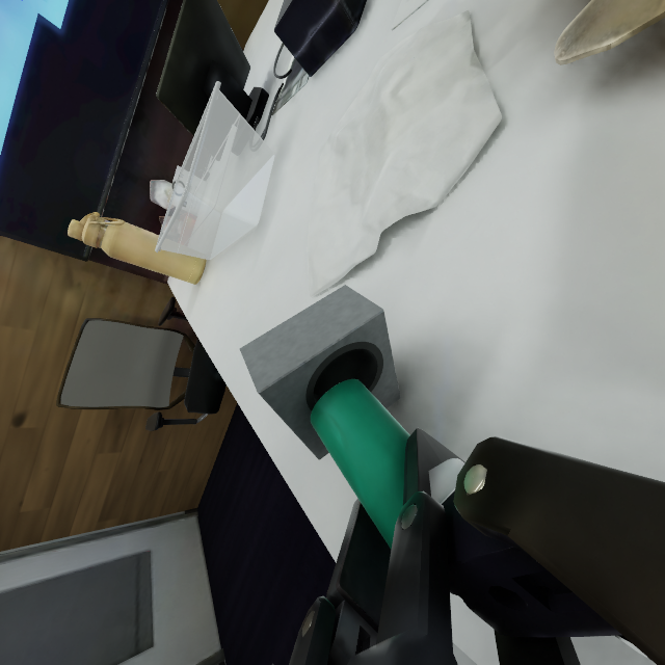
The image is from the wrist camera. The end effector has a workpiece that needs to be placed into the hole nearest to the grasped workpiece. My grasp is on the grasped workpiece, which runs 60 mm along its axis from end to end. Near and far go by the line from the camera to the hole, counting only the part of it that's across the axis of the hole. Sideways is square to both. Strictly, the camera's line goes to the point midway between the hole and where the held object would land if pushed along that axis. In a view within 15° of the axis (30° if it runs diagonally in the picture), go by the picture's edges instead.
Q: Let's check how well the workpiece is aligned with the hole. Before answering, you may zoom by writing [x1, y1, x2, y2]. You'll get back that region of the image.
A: [240, 330, 450, 540]
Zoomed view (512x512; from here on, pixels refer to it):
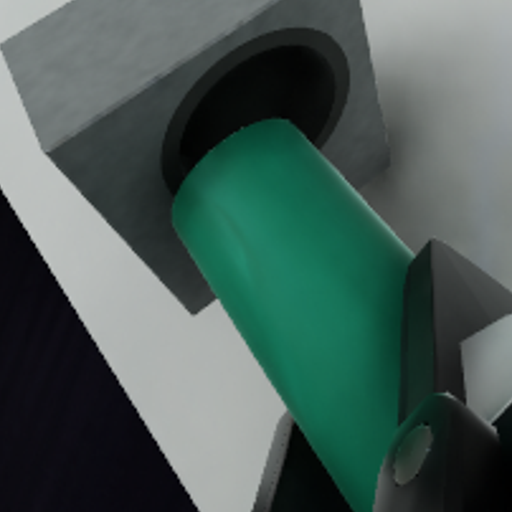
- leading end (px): [237, 176]
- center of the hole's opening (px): [262, 124]
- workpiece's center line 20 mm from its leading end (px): [301, 259]
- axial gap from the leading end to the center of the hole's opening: 2.3 mm
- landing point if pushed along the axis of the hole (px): [231, 168]
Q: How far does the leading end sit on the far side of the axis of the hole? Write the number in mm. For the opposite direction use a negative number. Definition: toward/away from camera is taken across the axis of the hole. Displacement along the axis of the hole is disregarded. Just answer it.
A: 4.4
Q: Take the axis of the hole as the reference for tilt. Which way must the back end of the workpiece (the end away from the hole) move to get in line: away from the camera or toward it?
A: Toward it
